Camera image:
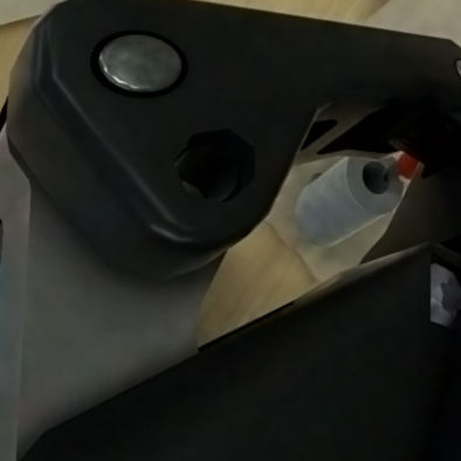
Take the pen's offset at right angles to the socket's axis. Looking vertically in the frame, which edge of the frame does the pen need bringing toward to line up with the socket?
The top edge

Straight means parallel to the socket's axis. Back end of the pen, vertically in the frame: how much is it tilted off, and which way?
4.3°, down

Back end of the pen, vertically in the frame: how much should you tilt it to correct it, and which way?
4.3°, up

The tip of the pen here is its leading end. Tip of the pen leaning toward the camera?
No

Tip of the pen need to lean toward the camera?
Yes

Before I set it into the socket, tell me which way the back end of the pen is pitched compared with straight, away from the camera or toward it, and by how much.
Toward the camera by 3.2°
